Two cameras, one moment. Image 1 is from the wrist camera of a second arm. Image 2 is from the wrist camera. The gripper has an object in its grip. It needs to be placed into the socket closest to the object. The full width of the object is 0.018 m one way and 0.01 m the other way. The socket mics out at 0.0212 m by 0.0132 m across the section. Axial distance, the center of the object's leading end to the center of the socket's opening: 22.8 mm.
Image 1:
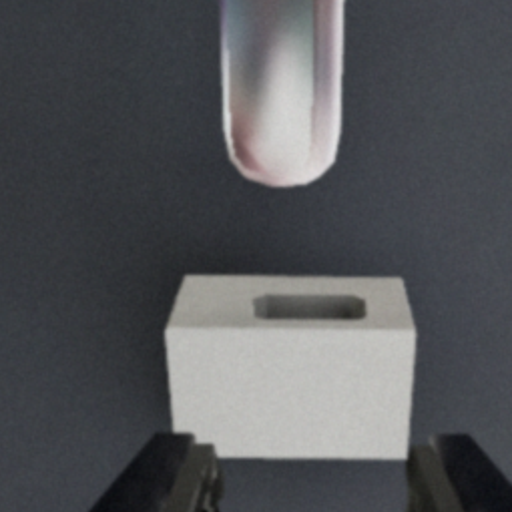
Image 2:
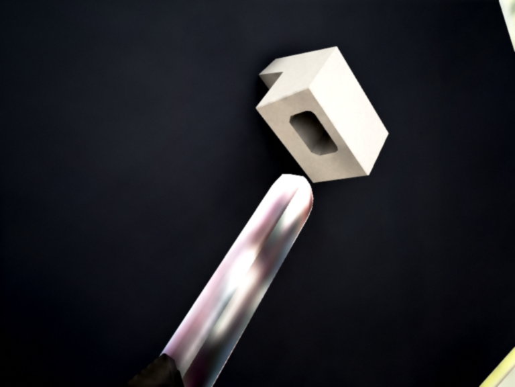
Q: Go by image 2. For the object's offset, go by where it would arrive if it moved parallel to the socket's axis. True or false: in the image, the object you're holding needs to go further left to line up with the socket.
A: True
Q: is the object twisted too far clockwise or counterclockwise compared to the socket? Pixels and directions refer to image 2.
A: clockwise
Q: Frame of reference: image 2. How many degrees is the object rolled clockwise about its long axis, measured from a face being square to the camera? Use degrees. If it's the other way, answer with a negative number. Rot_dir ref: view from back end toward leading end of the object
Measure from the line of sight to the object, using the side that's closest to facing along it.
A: -35.0
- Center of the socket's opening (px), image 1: (309, 306)
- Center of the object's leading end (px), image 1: (282, 182)
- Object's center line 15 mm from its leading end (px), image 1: (281, 84)
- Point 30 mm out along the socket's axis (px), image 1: (310, 133)
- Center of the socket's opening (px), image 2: (313, 134)
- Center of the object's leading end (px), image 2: (301, 184)
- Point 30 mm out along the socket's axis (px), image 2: (278, 190)
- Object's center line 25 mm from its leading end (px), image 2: (267, 239)
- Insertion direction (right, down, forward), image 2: [0.48, -0.73, 0.48]
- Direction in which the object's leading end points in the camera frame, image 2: [0.50, -0.73, 0.47]
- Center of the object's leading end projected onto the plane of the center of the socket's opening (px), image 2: (325, 141)
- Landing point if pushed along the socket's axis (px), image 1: (283, 312)
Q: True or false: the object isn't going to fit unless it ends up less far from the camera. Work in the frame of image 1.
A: False
